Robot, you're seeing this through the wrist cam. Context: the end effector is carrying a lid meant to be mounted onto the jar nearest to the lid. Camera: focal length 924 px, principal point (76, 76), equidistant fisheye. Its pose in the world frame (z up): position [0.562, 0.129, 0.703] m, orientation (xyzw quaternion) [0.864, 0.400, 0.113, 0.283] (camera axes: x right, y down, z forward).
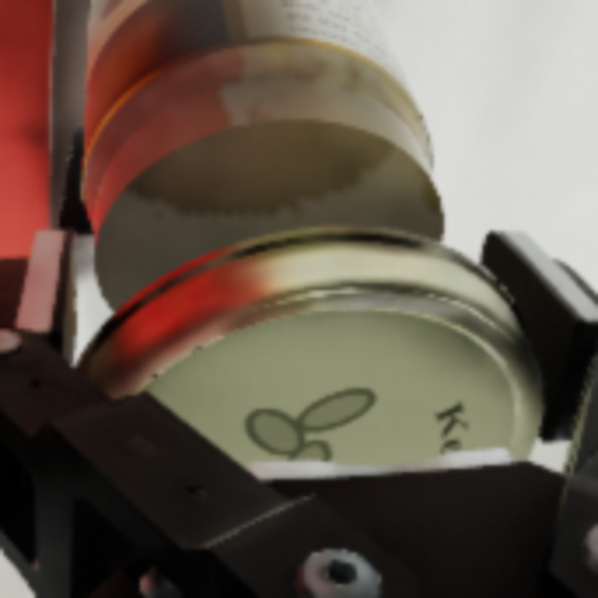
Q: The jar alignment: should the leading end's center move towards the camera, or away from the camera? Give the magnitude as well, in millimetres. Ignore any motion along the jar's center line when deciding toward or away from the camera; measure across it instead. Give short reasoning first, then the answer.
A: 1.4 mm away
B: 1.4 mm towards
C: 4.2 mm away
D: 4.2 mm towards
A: Leading end at (301, 420), jar at (272, 259)
Gap along the axis ≈ 39.0 mm
Pushed straight on, it lands at (273, 244)
Its miss has a component of 15.0 px towards the camera
Scale that way ≈ 3.61 px/mm
Offset = 15.0 / 3.61 = 4.2 mm
Answer: C

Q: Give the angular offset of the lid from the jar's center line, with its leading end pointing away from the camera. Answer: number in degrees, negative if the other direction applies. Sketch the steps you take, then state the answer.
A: Leading end at (301, 420)
10 mm back along its center line: (311, 467)
If it were straight, that would be at (309, 474)
The difference has a component of 5.4 px towards the camera
At about 3.16 px/mm, that's 5.4 / 3.16 = 1.7 mm
Its rear end leans asin(1.7 / 10) = 10° that way, so its leading end points away from the camera
Answer: 10

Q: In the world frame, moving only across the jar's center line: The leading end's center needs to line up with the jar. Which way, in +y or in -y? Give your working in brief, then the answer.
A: Move right ≈ -0.7 mm, along [0.44, 0.90, 0.00]
Move away from the camera ≈ 4.2 mm, along [0.90, -0.44, 0.00]
y: -0.7 × 0.9 + 4.2 × -0.44 = -2.5 mm
Answer: -y

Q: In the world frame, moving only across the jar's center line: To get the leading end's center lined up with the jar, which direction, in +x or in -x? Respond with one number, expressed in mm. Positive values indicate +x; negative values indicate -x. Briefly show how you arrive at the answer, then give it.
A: Move right ≈ -0.7 mm, along [0.44, 0.90, 0.00]
Move away from the camera ≈ 4.2 mm, along [0.90, -0.44, 0.00]
x: -0.7 × 0.44 + 4.2 × 0.9 = 3.5 mm
Answer: 3.5

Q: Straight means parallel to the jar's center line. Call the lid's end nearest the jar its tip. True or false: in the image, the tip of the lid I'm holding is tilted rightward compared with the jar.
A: False

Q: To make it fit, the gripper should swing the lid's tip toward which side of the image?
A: Right

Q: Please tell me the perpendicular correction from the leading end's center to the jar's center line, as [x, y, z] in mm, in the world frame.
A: [3.4, -2.5, 0.0]

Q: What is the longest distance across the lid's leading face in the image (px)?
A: 474 px

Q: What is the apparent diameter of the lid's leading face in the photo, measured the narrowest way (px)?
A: 318 px

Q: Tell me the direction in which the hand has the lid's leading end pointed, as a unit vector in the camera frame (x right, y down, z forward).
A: [0.03, -0.43, 0.90]

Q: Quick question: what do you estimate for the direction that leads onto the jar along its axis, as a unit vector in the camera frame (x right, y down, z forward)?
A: [0.03, -0.58, 0.81]

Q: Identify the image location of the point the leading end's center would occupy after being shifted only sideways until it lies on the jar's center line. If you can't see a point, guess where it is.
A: (299, 434)

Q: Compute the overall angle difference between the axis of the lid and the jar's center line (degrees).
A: 10°
